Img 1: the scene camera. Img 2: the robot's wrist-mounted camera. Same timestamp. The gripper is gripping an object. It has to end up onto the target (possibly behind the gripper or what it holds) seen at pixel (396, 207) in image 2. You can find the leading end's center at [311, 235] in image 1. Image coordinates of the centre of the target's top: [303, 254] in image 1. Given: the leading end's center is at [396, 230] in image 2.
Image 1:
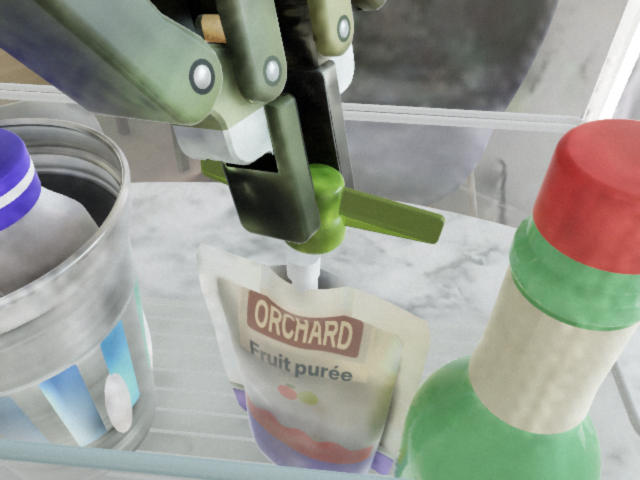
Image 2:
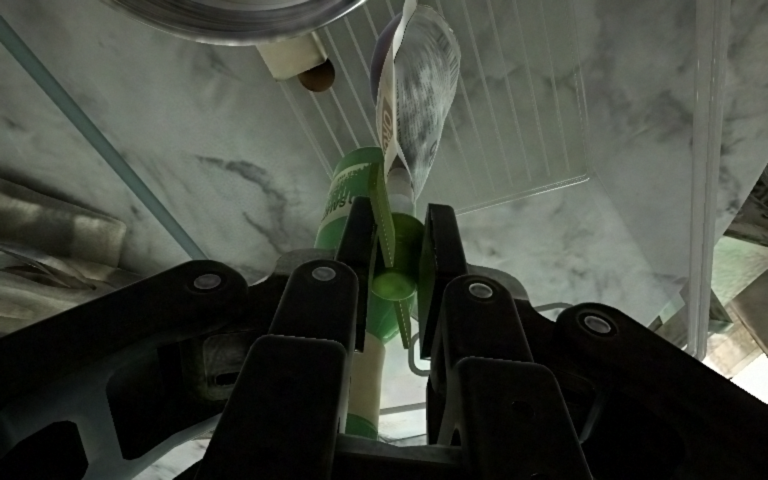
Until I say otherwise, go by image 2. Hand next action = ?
Tilt the object's back end 5.4 degrees closer to the camera, pivoting on its leading end. Move the object 2.5 mm closer to the camera. Then slide it straight on.
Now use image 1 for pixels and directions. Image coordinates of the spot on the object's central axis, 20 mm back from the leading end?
[318, 179]
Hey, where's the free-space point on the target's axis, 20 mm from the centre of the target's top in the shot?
[302, 198]
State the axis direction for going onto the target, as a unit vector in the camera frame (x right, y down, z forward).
[-0.02, 0.74, 0.67]
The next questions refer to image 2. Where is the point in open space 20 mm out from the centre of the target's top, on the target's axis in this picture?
[393, 252]
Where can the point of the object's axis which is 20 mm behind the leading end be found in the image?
[392, 285]
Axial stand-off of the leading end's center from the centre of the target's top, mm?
7.9 mm
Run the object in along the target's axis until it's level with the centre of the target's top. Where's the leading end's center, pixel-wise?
[397, 214]
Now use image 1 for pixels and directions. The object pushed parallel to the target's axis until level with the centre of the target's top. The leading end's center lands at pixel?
[311, 256]
